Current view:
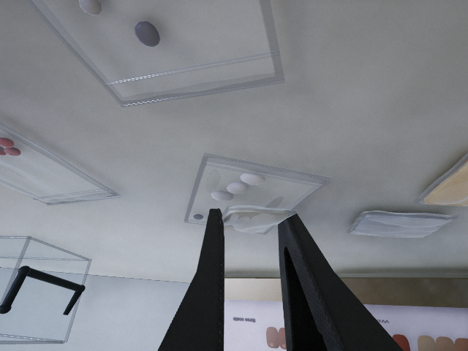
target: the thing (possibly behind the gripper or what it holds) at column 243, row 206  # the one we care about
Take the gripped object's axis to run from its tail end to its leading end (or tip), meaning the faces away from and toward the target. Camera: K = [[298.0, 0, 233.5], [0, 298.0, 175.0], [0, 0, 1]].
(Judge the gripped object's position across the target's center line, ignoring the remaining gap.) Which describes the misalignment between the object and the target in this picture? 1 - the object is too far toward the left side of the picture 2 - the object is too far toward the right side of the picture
2

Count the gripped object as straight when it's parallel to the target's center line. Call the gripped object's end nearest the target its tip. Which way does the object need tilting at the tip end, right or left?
Right

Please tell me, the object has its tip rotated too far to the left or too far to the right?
Too far to the left.

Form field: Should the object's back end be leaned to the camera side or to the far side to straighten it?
The back end should be leaned 7° to the camera side.

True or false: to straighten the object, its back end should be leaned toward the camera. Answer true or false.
true
